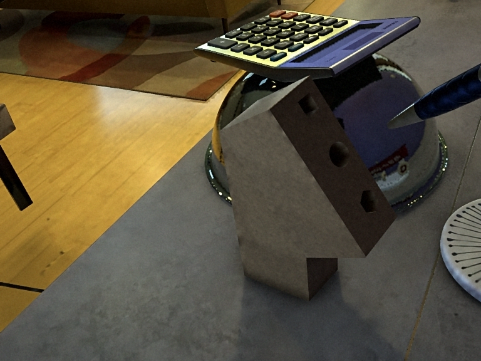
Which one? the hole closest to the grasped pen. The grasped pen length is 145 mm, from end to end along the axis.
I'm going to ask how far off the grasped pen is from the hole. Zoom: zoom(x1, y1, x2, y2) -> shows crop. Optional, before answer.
zoom(261, 50, 481, 270)
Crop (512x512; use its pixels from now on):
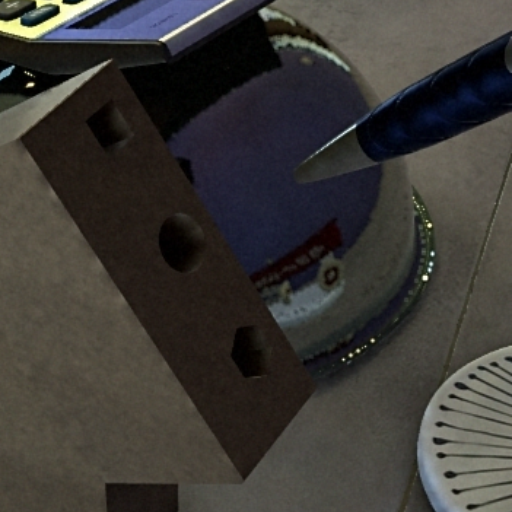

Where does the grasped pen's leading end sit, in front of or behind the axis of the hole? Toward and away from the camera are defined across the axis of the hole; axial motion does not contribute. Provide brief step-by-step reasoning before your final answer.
Leading end at (297, 176), hole at (182, 243)
Gap along the axis ≈ 33.1 mm
Pushed straight in, it lands at (168, 213)
Its miss has a component of 6.4 px toward the viewer
Scale that way ≈ 3.66 px/mm
Offset = 6.4 / 3.66 = 1.7 mm
=> in front

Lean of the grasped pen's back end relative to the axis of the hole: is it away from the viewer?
yes

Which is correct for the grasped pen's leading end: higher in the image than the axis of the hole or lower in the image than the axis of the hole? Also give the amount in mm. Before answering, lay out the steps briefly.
Leading end at (297, 176), hole at (182, 243)
Gap along the axis ≈ 33.1 mm
Pushed straight in, it lands at (168, 213)
Its miss has a component of 32.4 px toward the top of the picture
Scale that way ≈ 5.01 px/mm
Offset = 32.4 / 5.01 = 6.5 mm
=> 6.5 mm higher

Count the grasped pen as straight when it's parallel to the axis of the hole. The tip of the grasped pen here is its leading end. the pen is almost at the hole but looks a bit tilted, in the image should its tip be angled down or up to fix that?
its tip should be angled up.

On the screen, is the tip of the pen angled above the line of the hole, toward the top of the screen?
No

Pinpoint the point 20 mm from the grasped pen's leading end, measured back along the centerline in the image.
(395, 128)

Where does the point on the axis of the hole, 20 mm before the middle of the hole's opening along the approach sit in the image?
(257, 224)

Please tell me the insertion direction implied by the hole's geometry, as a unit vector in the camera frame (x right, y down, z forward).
[-0.52, 0.13, 0.84]

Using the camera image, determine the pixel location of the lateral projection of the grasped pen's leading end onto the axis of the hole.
(313, 210)

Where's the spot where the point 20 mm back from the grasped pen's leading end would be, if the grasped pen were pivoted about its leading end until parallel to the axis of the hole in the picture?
(395, 148)

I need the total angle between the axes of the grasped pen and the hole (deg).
10

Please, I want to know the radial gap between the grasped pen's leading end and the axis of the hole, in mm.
6.7
